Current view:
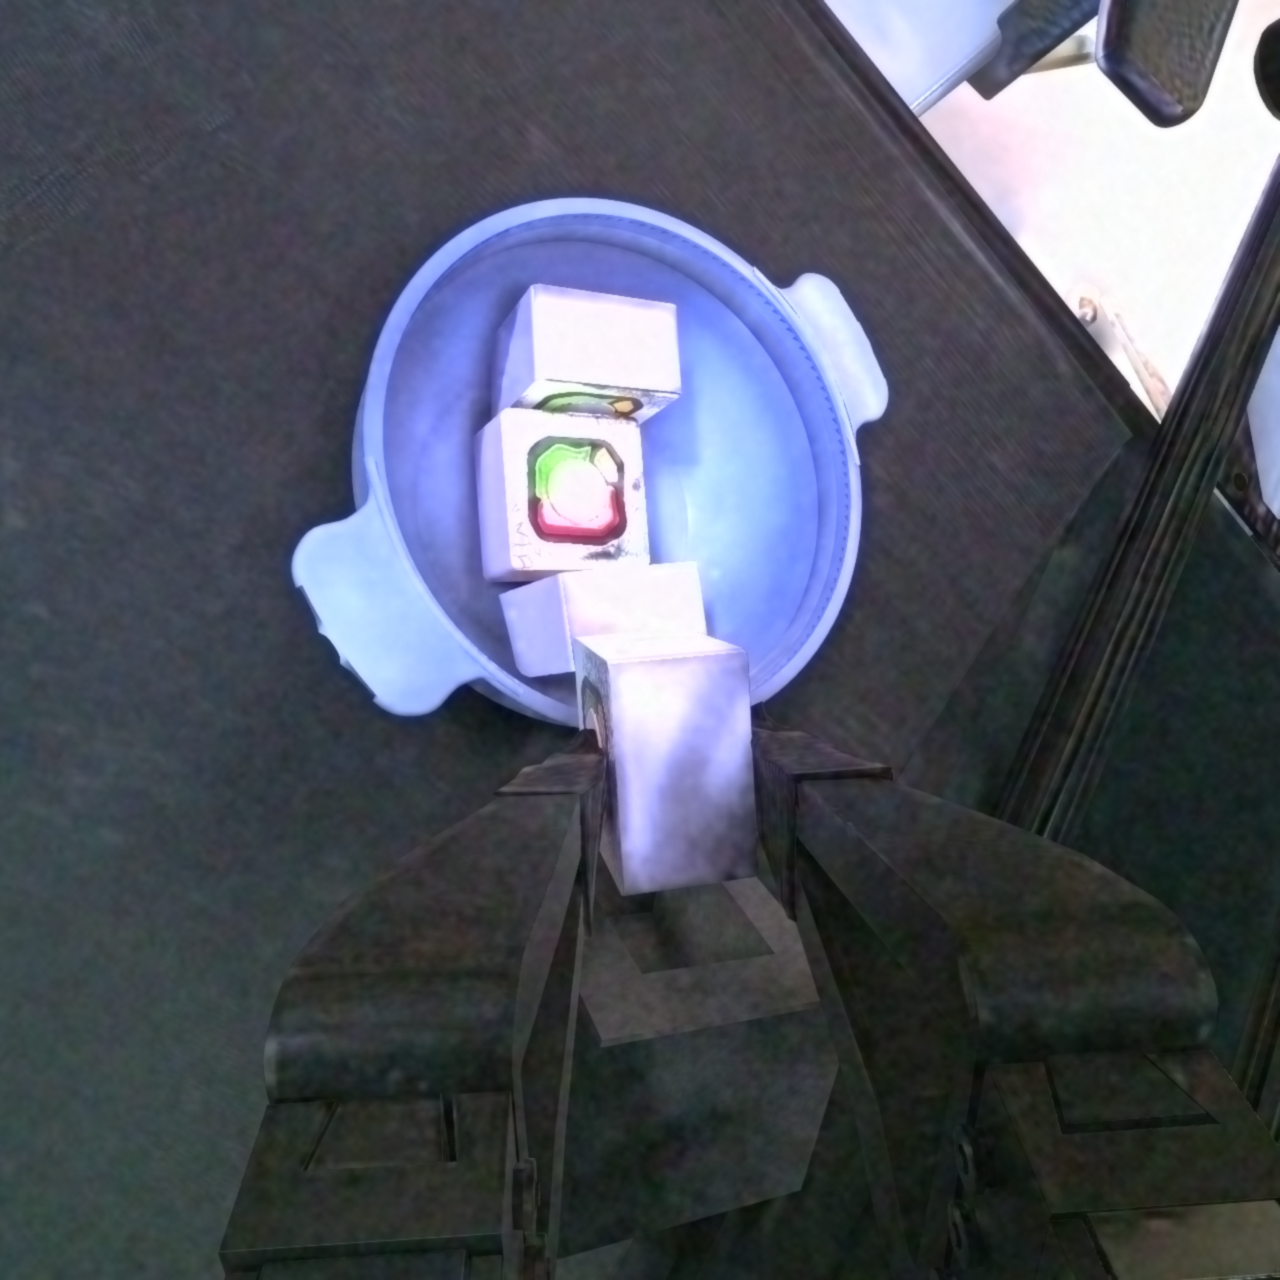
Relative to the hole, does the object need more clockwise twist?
No.
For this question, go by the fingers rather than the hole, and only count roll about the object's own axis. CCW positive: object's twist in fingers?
+10°
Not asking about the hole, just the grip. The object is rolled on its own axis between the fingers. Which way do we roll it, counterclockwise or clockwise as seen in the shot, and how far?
Clockwise, 10°
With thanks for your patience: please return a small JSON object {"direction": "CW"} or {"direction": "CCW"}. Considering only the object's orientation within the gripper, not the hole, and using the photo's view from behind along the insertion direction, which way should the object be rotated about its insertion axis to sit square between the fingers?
{"direction": "CW"}
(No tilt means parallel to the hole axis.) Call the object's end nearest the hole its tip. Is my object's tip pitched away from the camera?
No.
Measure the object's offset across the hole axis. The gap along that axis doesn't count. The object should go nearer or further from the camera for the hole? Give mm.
Nearer, 2 mm.
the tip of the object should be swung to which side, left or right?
left
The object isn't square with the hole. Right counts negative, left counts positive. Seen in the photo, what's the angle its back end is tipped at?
15°
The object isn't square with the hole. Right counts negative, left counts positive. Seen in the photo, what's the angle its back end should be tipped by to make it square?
-15°
